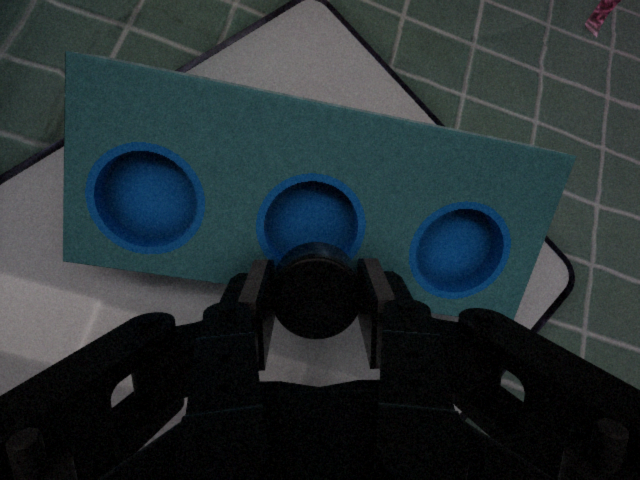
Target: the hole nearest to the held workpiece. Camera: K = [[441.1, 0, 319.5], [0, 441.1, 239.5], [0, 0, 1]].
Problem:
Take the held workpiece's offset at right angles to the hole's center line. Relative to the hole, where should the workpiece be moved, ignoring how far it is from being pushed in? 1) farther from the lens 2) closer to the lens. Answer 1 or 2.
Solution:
2
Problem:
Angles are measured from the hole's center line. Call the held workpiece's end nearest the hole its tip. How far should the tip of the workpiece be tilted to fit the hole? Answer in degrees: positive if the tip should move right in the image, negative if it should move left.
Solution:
-2°
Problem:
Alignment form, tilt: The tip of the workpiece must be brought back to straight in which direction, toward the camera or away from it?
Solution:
The tip must be brought back 6° toward the camera.
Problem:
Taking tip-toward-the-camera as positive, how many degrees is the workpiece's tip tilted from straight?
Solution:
-6 degrees
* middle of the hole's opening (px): (311, 227)
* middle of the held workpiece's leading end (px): (315, 282)
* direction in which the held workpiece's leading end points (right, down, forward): [-0.03, -0.25, 0.97]
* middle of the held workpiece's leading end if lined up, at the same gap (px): (312, 231)
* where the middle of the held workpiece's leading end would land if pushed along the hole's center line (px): (315, 277)
